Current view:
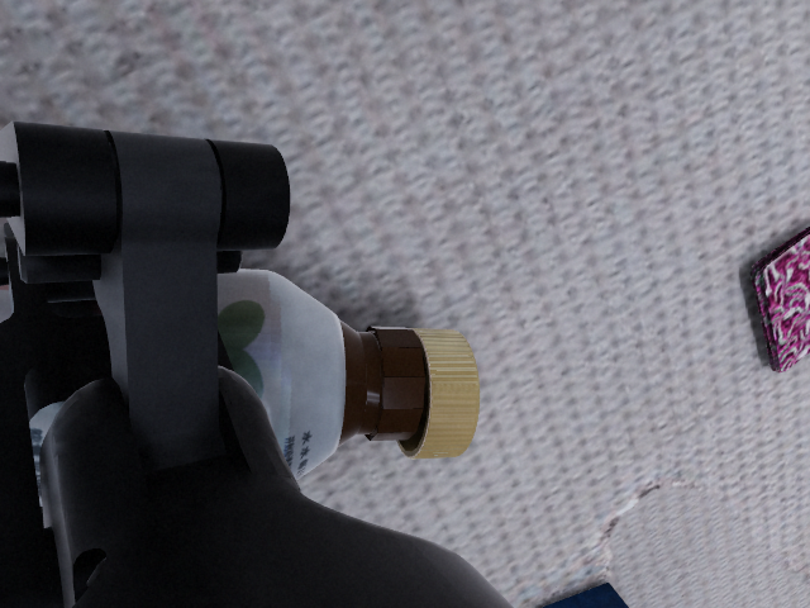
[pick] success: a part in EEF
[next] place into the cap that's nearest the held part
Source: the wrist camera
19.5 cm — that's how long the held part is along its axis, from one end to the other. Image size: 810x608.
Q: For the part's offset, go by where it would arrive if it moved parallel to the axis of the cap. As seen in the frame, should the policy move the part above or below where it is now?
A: Below
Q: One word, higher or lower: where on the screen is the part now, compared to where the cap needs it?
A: higher
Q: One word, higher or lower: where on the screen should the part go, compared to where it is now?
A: lower
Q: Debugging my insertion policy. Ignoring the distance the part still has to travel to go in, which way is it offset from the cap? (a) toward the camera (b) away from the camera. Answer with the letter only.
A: a
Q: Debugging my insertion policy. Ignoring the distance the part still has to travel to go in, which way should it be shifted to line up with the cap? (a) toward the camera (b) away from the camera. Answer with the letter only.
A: b
